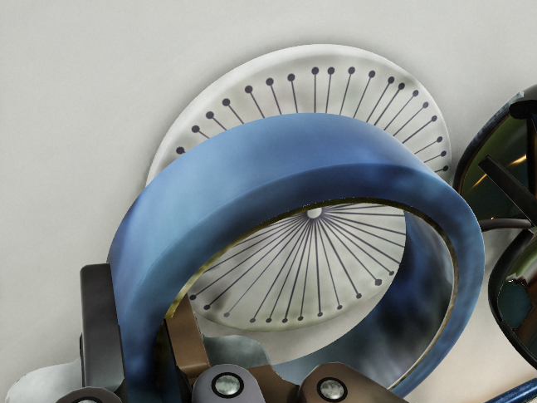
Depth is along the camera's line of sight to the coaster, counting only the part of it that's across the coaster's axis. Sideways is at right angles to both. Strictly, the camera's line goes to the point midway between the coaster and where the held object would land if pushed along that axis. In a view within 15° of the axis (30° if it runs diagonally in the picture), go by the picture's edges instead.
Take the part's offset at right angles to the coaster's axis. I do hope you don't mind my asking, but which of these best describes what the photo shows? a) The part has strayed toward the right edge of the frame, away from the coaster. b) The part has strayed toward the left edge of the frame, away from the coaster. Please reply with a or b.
b
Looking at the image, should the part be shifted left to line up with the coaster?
No
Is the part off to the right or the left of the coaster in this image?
The left
